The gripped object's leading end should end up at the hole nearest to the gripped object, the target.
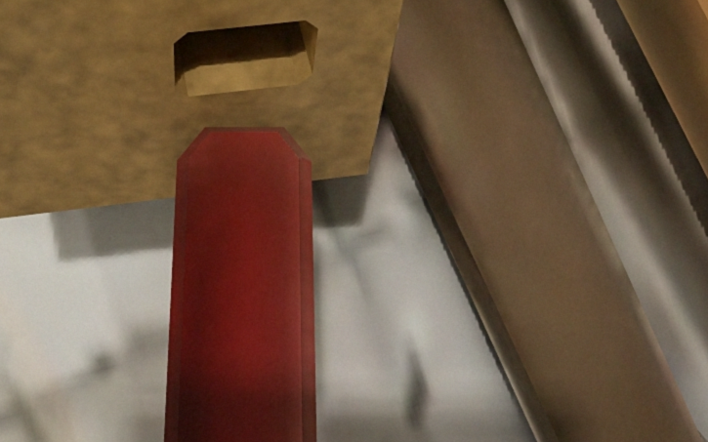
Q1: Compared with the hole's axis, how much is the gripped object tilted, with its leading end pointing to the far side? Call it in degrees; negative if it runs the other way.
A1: -4
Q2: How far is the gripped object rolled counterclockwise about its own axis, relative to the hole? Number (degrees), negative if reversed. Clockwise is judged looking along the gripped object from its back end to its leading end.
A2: 4
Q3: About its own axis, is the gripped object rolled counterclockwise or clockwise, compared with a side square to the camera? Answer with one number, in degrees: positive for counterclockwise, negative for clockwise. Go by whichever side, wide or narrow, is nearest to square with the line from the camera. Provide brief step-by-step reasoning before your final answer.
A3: Across its leading end, its midline runs from [200, 142] to [290, 143]
Square to the camera, that would run from [200, 142] to [290, 144]
So it's rolled about 2° counterclockwise
Answer: 2
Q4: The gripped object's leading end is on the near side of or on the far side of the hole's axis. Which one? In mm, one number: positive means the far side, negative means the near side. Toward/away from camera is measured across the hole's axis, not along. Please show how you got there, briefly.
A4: Leading end at [245, 143], hole at [245, 59]
Gap along the axis ≈ 5.6 mm
Pushed straight in, it lands at [239, 116]
Its miss has a component of 54.1 px to the far side
Scale that way ≈ 3.94 px/mm
Offset = 54.1 / 3.94 = 13.7 mm
Answer: 13.7
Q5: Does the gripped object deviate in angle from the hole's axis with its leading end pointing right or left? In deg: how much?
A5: 11° right
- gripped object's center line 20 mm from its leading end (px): [242, 256]
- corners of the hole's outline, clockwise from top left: [173, 33], [319, 18], [311, 83], [174, 98]
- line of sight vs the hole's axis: 50°
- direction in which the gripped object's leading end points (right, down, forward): [0.02, -0.87, 0.50]
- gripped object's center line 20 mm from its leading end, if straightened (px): [268, 248]
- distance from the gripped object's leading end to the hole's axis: 14.0 mm
